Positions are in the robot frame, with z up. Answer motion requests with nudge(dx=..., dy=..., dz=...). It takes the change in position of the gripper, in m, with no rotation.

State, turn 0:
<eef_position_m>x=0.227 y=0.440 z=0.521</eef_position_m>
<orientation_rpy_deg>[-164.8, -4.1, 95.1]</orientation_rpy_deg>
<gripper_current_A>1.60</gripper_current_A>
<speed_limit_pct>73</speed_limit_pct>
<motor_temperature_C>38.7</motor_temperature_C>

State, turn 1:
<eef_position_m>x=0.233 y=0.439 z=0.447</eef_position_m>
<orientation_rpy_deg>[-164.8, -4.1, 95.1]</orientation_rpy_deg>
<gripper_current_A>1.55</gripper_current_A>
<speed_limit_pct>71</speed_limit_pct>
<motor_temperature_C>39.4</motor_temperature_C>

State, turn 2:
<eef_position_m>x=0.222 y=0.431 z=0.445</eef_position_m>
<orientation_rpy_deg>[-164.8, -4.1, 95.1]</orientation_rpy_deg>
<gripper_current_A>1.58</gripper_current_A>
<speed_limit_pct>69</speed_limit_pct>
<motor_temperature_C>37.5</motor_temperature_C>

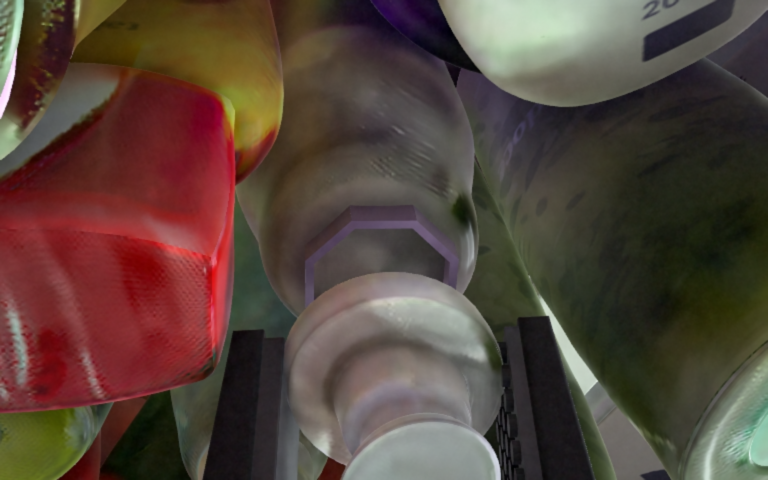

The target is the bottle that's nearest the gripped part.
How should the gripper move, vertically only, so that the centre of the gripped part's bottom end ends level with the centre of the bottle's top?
nudge(dx=0.000, dy=0.000, dz=-0.017)
